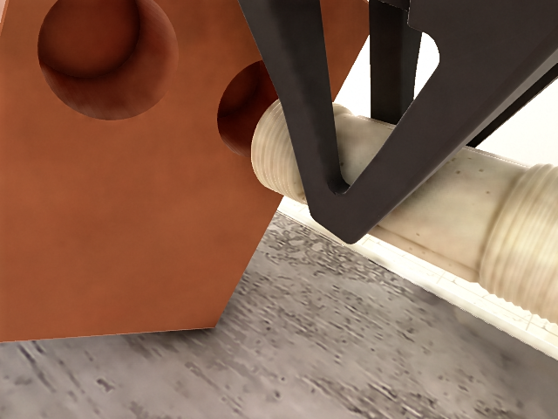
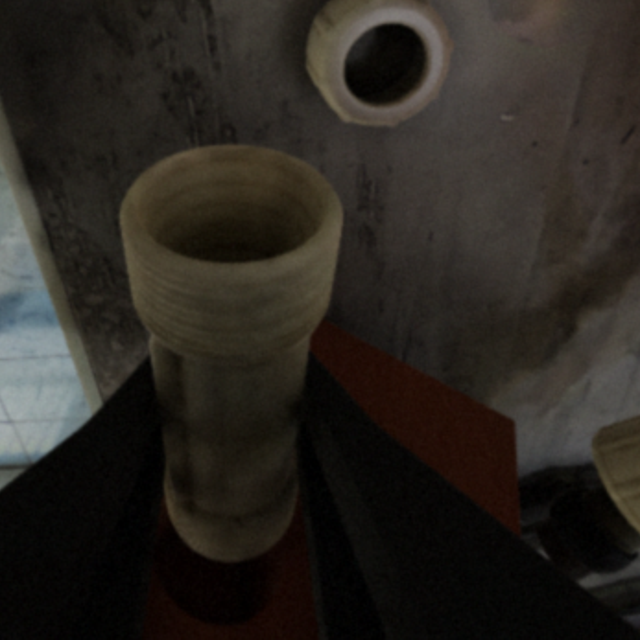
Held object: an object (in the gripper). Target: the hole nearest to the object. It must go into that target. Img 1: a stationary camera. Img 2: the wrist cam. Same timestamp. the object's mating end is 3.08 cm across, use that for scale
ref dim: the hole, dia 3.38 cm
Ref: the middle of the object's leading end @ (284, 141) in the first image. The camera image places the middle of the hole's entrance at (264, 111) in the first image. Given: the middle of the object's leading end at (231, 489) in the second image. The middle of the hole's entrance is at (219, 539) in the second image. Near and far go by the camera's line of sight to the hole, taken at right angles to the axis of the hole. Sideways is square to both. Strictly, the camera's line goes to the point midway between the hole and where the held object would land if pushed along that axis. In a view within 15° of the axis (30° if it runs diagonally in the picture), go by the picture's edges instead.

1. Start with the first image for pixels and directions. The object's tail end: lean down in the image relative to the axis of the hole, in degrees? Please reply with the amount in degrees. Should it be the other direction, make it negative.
-14
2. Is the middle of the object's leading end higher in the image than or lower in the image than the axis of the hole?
Lower
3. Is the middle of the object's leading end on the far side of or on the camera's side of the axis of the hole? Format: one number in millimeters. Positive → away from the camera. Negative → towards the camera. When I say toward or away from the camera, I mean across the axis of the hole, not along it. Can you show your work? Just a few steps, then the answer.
The first image: leading end at (284, 141), hole at (264, 111)
The second image: leading end at (231, 489), hole at (219, 539)
Let g be the gap along the axis, d the offset away from the first image's camera, and s the offset downward in the first image
s ≈ 3.4 mm
In the first image it looks 10.6 mm out along the axis: 0.63 g + 0.78 d - 0.01 s = 10.6
In the second image it looks -2.3 mm across the axis (right is positive): -0.95 d + 0.31 s = -2.3
Solving: g = 12.5 mm, d = 3.5 mm
Final answer: +3.5
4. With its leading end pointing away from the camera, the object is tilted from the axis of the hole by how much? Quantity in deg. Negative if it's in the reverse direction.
-6
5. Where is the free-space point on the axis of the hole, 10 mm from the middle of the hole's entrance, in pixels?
(280, 123)
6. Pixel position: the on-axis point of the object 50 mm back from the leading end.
(431, 196)
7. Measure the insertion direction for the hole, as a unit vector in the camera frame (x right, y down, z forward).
[-0.52, -0.54, 0.66]
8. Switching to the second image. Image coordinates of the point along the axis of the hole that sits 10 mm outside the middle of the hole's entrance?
(229, 517)
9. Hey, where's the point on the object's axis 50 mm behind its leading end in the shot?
(231, 361)
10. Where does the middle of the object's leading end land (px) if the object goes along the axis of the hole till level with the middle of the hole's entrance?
(218, 517)
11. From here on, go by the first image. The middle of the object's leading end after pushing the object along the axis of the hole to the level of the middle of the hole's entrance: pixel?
(264, 124)
